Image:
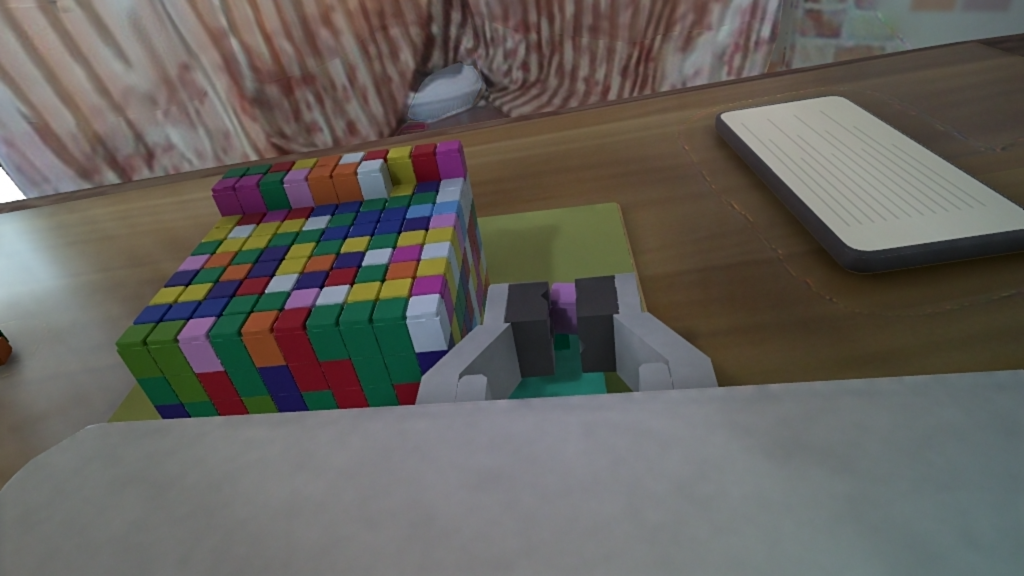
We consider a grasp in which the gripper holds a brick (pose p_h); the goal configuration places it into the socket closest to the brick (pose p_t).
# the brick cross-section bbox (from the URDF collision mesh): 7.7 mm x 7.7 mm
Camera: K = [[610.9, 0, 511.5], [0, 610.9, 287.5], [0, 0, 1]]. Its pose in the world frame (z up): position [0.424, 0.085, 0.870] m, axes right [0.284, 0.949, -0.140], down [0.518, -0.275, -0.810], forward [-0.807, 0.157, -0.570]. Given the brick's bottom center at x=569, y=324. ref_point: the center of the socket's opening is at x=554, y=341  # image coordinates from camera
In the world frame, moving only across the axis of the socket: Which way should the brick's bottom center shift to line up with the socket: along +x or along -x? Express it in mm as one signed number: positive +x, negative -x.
-9.9
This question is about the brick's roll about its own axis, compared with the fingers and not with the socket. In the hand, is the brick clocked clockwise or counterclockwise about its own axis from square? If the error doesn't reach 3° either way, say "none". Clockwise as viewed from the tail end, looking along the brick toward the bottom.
Clockwise
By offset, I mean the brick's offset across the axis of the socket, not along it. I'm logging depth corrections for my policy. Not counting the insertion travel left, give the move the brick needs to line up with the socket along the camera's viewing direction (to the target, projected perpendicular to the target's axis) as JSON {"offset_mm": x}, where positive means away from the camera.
{"offset_mm": 9.0}
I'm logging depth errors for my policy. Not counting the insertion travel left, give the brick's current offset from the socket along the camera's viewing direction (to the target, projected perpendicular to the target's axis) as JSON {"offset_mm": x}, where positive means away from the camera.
{"offset_mm": -9.0}
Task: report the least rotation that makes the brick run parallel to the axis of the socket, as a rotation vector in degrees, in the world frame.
[-2, -4, 0]
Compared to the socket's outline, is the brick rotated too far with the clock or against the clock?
with
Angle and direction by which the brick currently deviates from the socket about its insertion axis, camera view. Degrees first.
12° clockwise
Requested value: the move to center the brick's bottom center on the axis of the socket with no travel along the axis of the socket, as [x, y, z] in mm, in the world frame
[-9.9, -1.8, 0.0]
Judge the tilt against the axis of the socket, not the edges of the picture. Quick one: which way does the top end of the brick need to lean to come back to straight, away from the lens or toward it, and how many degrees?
Away from the lens, 4°
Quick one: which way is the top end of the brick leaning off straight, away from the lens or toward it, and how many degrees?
Toward the lens, 4°
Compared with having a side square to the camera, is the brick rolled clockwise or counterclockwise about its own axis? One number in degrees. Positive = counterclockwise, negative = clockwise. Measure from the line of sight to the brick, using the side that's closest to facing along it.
-13
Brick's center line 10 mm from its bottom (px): x=565, y=295
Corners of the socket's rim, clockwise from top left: x=539, y=333, x=568, y=330, x=570, y=349, x=540, y=352
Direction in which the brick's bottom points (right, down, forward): [0.15, 0.76, 0.63]
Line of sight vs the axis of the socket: 50°
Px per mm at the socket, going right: 3.5
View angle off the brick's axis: 47°
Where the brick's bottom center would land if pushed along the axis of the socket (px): x=573, y=360
